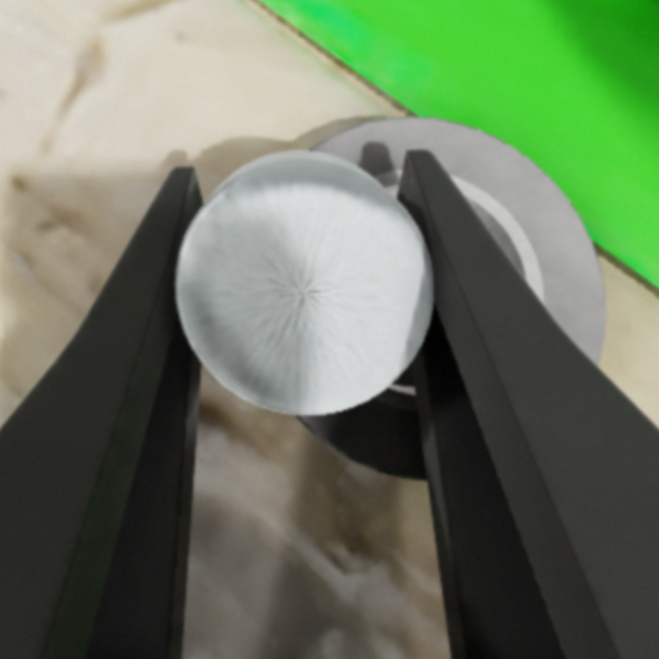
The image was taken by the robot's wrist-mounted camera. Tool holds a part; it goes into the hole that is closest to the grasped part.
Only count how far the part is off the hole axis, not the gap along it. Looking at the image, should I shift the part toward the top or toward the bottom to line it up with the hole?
Shift it toward the bottom of the image.
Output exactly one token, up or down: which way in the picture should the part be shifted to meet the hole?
down
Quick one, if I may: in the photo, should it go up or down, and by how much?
Down, 3.4 mm
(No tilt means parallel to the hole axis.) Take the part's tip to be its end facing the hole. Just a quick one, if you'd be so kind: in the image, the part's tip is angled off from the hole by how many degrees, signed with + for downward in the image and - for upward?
-16.6°
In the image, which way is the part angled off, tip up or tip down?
Tip up
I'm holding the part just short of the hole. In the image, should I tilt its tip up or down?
Down
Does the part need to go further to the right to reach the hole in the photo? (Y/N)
Y
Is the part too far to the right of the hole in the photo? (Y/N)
N
